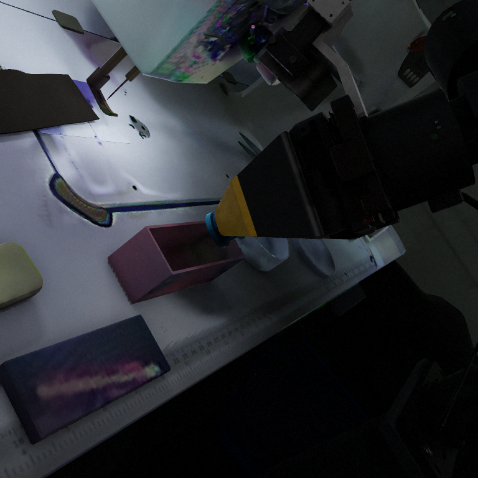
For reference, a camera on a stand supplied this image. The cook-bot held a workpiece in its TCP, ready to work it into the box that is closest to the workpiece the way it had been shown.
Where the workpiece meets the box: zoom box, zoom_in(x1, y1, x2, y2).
zoom_in(100, 130, 290, 320)
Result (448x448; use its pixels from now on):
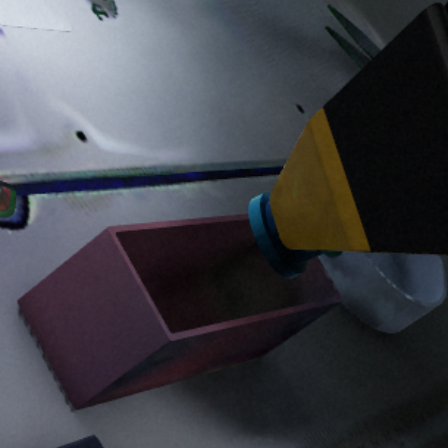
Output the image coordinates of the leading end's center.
x=272, y=238
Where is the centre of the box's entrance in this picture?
x=237, y=267
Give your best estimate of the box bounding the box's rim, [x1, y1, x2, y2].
[113, 214, 339, 334]
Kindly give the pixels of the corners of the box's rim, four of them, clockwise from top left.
x=113, y=231, x=290, y=214, x=339, y=296, x=170, y=334
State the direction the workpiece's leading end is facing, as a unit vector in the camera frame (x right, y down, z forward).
[-0.86, 0.40, 0.33]
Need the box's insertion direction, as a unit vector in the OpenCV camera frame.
[-0.73, 0.53, 0.42]
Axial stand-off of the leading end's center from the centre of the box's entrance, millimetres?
15 mm
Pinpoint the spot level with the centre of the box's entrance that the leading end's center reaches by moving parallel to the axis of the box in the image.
x=233, y=267
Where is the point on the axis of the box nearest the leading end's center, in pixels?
x=276, y=238
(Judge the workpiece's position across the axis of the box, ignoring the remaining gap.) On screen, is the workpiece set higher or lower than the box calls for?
higher
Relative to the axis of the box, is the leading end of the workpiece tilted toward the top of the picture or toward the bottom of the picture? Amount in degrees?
Up, 11°
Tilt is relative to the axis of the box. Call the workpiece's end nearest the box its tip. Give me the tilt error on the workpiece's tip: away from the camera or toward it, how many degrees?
Toward the camera, 5°
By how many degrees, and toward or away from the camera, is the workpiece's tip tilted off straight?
5 degrees, toward the camera.
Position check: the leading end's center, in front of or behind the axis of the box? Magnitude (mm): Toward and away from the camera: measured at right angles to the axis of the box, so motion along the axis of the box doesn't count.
In front, 2 mm
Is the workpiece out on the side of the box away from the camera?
No
